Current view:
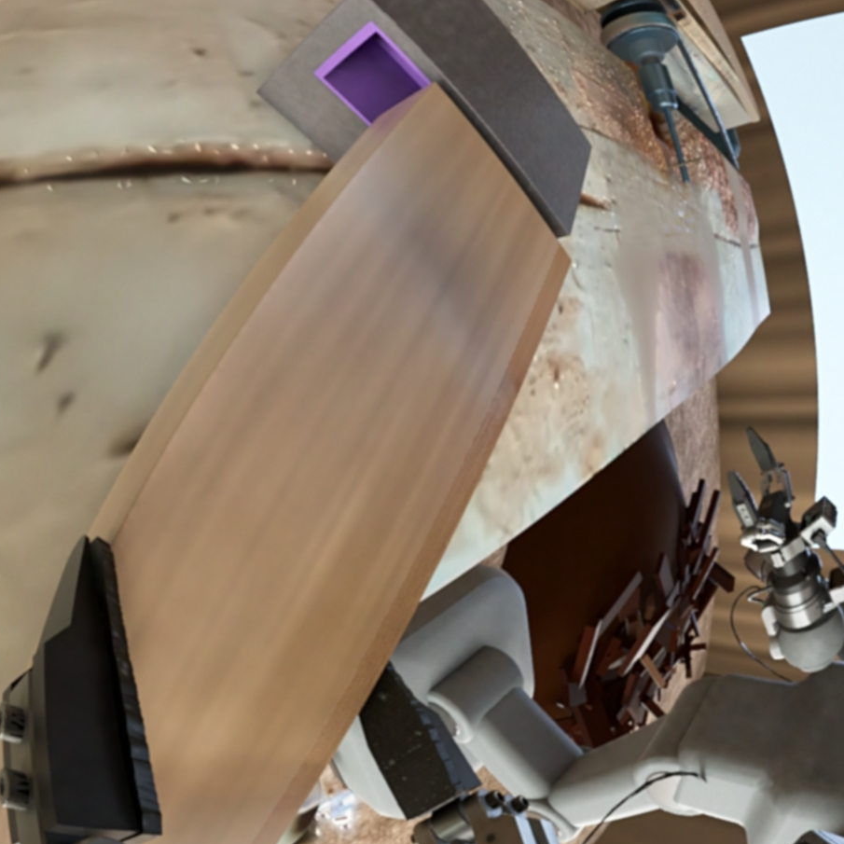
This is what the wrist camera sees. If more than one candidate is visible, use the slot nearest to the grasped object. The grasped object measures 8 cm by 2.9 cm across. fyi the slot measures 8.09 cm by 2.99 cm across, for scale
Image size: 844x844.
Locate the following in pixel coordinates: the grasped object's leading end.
[480, 187]
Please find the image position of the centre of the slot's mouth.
[430, 139]
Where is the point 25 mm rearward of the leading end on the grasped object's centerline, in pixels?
[451, 236]
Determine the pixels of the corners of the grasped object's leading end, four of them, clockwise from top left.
[378, 116], [435, 80], [572, 260], [511, 270]
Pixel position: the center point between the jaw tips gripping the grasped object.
[232, 585]
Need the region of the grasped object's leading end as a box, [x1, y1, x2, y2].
[378, 80, 572, 270]
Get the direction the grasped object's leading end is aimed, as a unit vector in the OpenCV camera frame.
[0.45, -0.83, 0.31]
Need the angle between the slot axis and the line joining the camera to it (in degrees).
41
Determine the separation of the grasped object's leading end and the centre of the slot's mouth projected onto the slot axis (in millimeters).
5.0
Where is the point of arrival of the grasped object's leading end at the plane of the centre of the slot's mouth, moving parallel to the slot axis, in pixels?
[484, 178]
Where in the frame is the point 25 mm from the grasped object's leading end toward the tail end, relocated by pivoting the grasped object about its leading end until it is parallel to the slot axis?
[457, 236]
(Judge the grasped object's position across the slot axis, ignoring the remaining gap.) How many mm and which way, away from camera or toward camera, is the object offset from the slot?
4.8 mm away from the camera.
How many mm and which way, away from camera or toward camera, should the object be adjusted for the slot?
4.8 mm toward the camera.
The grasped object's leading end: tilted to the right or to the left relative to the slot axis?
Right
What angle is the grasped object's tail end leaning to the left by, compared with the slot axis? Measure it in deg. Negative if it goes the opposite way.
+4
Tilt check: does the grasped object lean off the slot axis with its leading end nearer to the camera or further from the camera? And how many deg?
3 deg nearer
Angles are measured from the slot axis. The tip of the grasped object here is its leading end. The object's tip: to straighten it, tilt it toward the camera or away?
Away, by 3°.
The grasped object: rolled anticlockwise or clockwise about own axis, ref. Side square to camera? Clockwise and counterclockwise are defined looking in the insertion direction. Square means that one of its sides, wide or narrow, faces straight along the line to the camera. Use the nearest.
Clockwise
